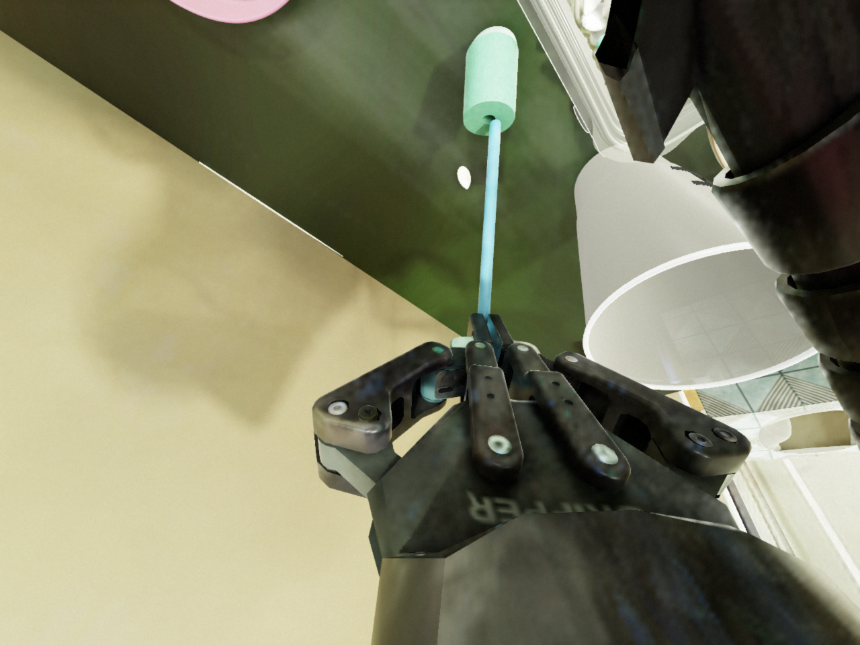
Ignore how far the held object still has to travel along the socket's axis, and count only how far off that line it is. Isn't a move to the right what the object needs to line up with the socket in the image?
No

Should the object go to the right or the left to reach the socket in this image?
The left

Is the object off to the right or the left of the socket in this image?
The right

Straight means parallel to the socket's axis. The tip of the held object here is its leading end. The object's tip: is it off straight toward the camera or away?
Away, by 6°.
